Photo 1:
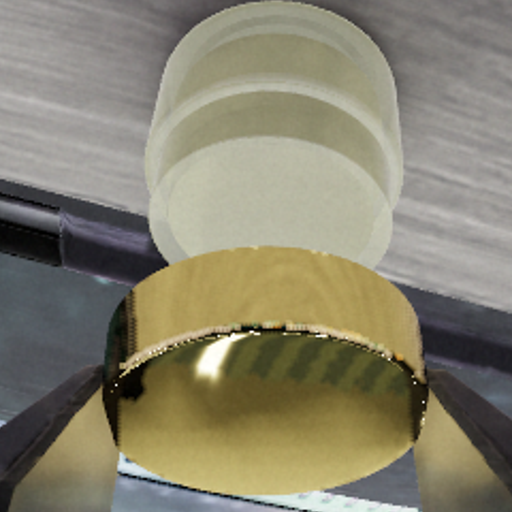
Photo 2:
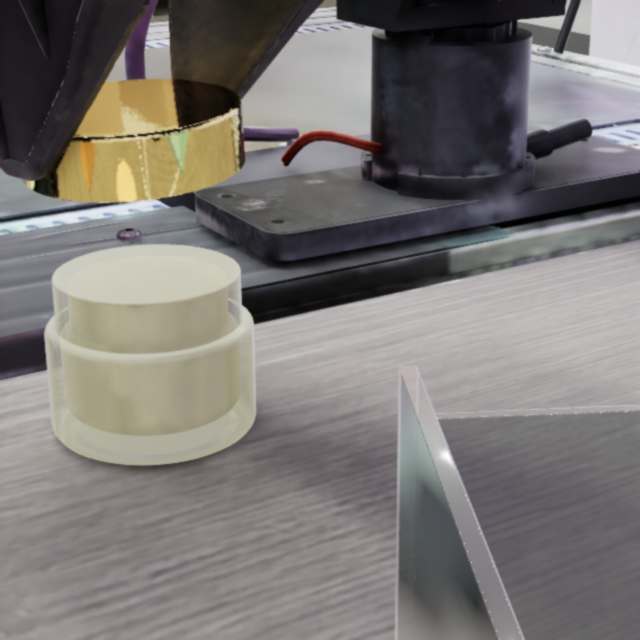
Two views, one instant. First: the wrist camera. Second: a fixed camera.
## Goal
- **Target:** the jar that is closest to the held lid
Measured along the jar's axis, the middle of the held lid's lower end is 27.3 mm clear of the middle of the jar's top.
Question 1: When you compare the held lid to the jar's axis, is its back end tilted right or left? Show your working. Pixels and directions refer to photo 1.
Leading end at x=263, y=350
10 mm back along its center line: x=264, y=398
If it were straight, that would be at x=260, y=398
The difference has a component of 3.9 px right
At about 5.9 px/mm, that's 3.9 / 5.9 = 0.7 mm
Its back end leans asin(0.7 / 10) = 4° that way, so its leading end points left
So: right
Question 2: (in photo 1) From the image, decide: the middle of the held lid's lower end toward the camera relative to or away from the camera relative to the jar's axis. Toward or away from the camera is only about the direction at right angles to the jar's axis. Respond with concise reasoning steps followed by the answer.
Photo 1: leading end at x=263, y=350, jar at x=269, y=229
Photo 2: leading end at x=134, y=166, jar at x=147, y=271
Let g be the gap along the axis, d the offset away from photo 1's camera, and s the offset to the right in photo 1
s ≈ 0.4 mm
In photo 1 it looks 21.4 mm out along the axis: 0.73 g + 0.68 d = 21.4
In photo 2 it looks -1.6 mm across the axis (right is positive): -0.65 d - 0.76 s = -1.6
Solving: g = 27.5 mm, d = 2.0 mm
So: away
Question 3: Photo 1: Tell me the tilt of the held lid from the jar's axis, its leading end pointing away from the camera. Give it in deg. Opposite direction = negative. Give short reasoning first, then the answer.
If it were straight, the held lid would be seen about 55° from end-on
It's seen about 55° from end-on
Its back end leans 55 - 55 = 0°
So: 0
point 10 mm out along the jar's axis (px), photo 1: x=267, y=268
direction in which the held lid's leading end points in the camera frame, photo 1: [-0.01, -0.75, 0.66]
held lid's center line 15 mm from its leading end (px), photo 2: x=128, y=107
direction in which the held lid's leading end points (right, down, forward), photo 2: [0.04, 0.91, 0.40]
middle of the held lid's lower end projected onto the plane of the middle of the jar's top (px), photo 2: x=140, y=270
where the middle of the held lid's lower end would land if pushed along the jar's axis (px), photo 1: x=271, y=236
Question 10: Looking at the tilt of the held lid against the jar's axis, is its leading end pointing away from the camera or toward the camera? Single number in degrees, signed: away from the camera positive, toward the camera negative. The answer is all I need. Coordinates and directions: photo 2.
3
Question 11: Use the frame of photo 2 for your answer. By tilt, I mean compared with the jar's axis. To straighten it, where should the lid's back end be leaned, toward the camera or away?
It should be leaned away from the camera.
